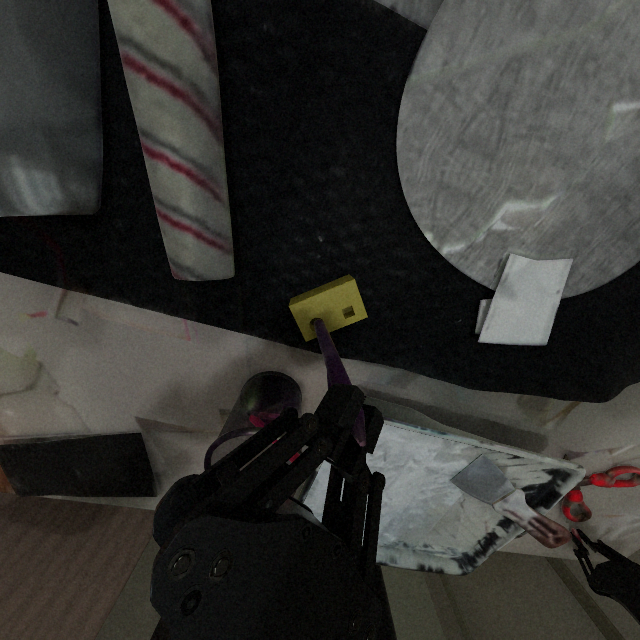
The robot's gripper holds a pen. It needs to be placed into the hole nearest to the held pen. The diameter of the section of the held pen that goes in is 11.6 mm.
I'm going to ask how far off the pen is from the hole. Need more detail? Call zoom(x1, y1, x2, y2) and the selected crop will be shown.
zoom(280, 270, 380, 370)
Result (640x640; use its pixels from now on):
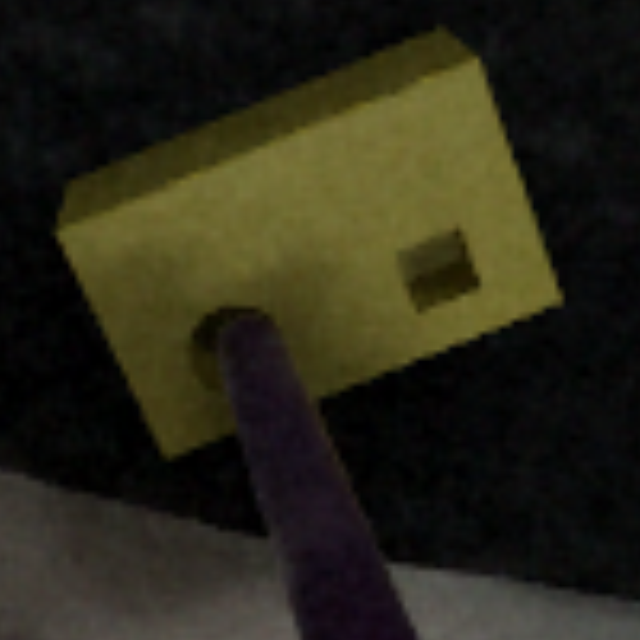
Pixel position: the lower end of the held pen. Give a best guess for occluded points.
[248, 342]
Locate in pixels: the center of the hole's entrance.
[237, 351]
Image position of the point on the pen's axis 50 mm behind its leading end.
[295, 480]
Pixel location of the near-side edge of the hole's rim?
[231, 304]
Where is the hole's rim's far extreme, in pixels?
[242, 397]
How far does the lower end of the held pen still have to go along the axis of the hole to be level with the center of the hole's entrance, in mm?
Hard to tell at this size: probably 0 to 6 mm. A closer look would help.
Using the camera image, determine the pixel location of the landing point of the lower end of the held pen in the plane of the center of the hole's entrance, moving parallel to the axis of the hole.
[248, 338]
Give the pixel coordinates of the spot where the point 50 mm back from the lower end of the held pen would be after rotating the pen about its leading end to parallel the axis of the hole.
[268, 485]
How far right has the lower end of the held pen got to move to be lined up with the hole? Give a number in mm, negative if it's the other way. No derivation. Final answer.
-2.1
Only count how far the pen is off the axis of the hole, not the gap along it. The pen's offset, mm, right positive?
2.1 mm
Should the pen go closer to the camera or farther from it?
Farther
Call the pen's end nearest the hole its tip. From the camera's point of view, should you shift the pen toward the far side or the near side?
The far side
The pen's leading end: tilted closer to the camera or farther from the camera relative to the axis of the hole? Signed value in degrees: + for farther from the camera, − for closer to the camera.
0
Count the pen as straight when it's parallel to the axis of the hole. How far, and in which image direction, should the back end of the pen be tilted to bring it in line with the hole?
4° to the left
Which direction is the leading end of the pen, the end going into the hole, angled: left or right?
left
